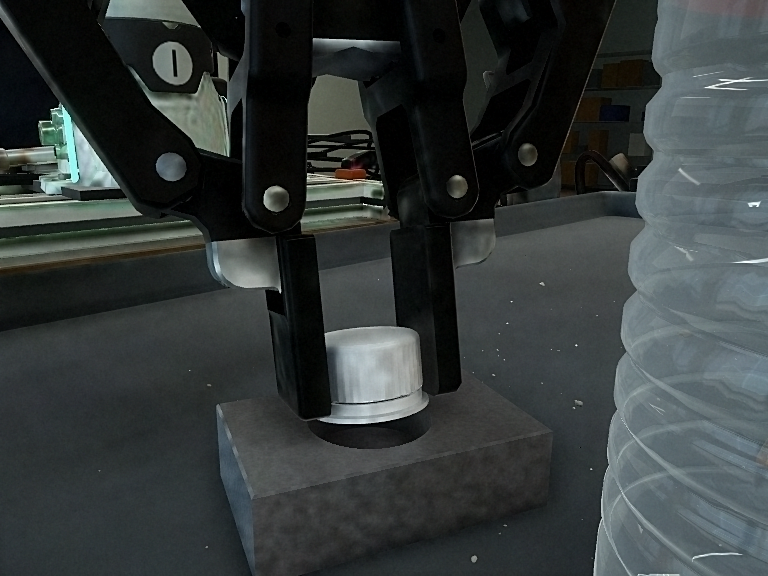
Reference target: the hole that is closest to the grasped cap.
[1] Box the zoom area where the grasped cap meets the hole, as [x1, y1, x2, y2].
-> [230, 310, 480, 560]
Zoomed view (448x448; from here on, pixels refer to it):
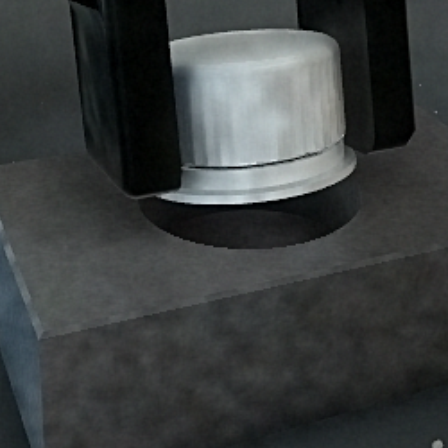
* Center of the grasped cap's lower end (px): (248, 173)
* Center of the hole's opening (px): (250, 192)
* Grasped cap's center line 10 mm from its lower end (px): (241, 95)
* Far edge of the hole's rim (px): (250, 145)
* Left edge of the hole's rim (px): (138, 192)
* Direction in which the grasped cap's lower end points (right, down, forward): [0.08, 0.99, 0.09]
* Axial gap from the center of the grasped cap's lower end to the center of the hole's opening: 3 mm
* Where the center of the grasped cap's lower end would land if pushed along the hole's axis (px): (248, 195)
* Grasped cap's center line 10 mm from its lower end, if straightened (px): (248, 99)
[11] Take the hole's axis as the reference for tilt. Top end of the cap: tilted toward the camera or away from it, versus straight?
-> Away
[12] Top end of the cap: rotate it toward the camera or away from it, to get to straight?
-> Toward
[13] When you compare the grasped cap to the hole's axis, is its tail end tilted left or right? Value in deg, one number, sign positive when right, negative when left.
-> -5
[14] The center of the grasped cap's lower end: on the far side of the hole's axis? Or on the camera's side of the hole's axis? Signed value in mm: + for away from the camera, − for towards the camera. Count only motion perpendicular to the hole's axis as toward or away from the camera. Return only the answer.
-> -1
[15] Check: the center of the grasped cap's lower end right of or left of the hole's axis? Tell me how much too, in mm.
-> 0 mm
